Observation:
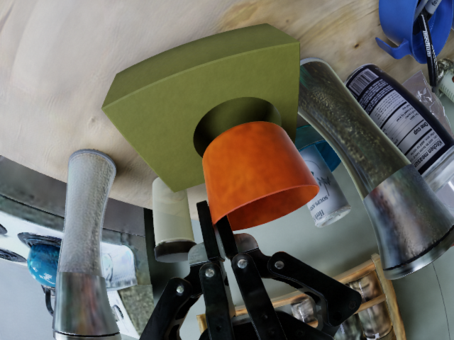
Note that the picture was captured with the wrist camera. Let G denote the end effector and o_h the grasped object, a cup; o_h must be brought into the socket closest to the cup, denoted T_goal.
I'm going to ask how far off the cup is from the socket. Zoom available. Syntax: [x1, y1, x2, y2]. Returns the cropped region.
[110, 30, 300, 220]
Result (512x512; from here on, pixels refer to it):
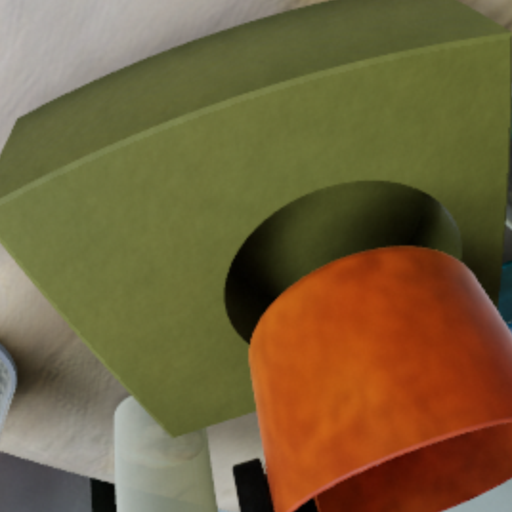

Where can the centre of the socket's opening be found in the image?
[348, 284]

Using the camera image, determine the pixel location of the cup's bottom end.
[362, 321]

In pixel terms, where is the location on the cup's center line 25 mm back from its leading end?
[392, 398]

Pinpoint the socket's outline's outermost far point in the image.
[375, 350]

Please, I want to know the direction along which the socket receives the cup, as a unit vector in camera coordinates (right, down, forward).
[-0.24, -0.79, 0.57]

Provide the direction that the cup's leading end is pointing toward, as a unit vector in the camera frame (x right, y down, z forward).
[-0.27, -0.84, 0.47]

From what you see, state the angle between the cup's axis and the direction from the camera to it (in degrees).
58

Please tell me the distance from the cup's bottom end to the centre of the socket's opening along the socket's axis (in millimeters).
11.5

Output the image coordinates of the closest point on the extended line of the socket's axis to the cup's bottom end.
[360, 313]

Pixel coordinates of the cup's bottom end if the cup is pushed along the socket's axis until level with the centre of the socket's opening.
[350, 292]

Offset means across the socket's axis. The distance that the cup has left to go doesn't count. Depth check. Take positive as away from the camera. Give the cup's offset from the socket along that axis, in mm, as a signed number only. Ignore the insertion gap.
+3.6

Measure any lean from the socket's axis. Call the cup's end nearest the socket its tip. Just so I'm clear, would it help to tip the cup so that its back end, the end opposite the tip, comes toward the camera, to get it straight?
Yes

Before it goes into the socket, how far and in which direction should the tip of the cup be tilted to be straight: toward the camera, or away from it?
6° away from the camera
